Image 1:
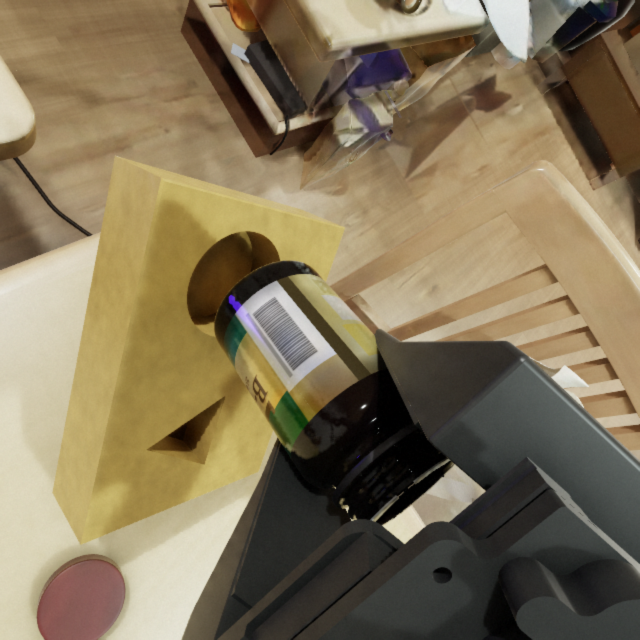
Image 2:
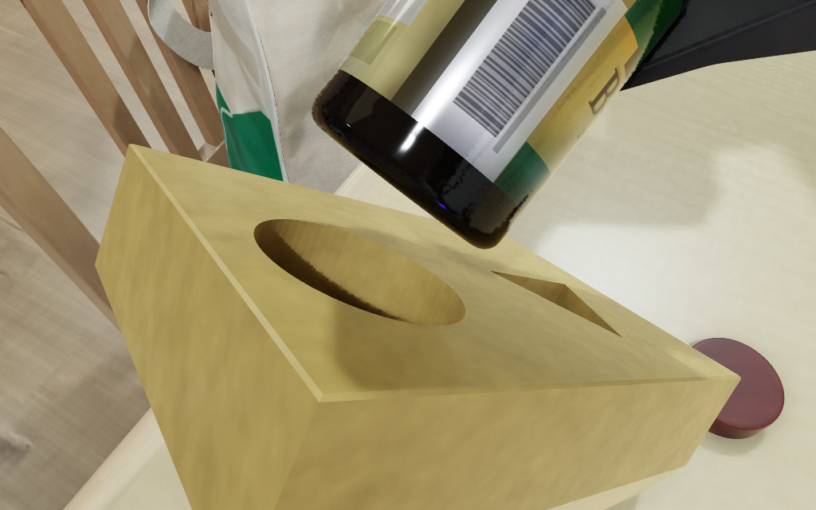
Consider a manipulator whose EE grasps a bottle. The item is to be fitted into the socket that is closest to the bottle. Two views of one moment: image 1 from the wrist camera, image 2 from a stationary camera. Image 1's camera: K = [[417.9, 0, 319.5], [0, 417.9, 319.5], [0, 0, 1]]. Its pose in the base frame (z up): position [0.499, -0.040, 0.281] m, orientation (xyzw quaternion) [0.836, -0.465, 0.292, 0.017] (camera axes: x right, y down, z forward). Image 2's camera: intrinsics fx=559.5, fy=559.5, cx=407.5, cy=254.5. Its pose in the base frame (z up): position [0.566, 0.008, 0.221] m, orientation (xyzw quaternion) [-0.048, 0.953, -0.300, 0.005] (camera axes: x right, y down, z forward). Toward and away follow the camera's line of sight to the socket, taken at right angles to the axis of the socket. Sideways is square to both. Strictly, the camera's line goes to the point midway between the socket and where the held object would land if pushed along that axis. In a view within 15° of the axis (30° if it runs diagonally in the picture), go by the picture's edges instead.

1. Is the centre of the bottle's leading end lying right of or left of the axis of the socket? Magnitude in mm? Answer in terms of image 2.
0 mm

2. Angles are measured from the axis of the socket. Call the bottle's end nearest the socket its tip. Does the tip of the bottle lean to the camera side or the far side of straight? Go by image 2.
It leans to the camera side, by 7°.

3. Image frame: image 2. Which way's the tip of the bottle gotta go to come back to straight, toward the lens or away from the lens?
Away

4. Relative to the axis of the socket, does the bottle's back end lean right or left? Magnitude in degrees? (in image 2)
15° right

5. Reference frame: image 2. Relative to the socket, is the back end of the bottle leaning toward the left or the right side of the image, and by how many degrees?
Toward the right side, 15 degrees
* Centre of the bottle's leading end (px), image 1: (266, 305)
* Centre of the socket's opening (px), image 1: (238, 286)
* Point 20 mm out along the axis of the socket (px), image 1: (268, 305)
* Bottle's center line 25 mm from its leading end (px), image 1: (299, 348)
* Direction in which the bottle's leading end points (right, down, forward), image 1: [-0.55, -0.65, 0.52]
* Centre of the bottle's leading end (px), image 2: (397, 187)
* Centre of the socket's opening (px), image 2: (363, 267)
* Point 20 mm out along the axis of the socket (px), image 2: (399, 181)
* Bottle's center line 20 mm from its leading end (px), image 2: (456, 108)
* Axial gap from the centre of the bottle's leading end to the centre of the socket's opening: 19 mm
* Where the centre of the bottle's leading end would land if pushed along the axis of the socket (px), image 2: (364, 266)
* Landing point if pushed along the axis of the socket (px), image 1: (238, 287)
